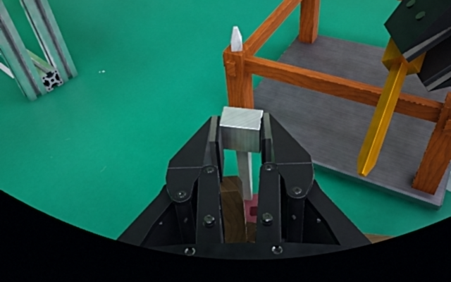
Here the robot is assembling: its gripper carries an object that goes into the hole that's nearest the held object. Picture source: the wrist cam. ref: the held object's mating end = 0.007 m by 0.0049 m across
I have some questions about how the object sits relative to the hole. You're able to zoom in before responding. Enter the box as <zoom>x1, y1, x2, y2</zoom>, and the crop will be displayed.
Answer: <zoom>200, 160, 300, 260</zoom>
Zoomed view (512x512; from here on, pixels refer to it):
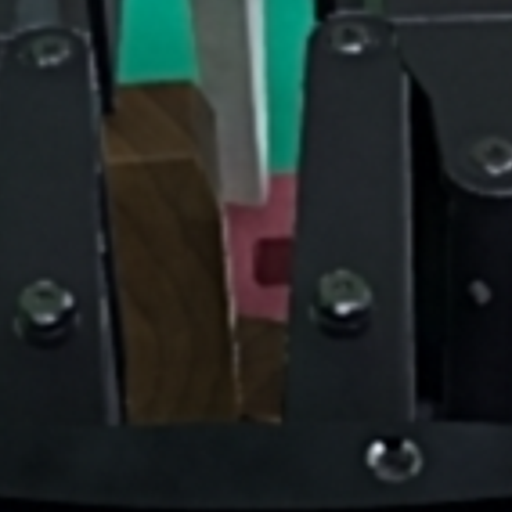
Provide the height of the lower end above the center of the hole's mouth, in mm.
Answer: 7.9
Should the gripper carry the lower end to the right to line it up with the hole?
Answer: Yes
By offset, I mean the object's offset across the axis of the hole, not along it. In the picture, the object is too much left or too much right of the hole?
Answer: Too much left
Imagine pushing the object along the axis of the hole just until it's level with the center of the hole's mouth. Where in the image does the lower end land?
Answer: [242, 231]
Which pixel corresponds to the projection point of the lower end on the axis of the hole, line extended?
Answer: [288, 224]
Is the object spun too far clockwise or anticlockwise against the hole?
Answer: clockwise
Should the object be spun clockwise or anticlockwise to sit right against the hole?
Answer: anticlockwise
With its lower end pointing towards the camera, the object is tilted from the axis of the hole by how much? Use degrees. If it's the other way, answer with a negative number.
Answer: -10
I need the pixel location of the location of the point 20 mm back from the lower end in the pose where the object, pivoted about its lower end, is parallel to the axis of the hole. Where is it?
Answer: [232, 97]
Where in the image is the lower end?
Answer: [240, 195]
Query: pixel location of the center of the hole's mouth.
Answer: [290, 260]
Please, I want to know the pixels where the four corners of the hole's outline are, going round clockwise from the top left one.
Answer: [251, 238], [325, 233], [330, 283], [254, 287]
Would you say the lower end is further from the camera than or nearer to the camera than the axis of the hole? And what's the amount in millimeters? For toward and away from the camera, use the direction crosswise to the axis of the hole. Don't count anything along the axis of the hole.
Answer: 5.0 mm further
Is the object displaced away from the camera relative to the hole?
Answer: Yes
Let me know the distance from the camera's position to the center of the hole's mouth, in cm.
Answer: 27.1 cm
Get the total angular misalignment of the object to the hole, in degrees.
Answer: 10
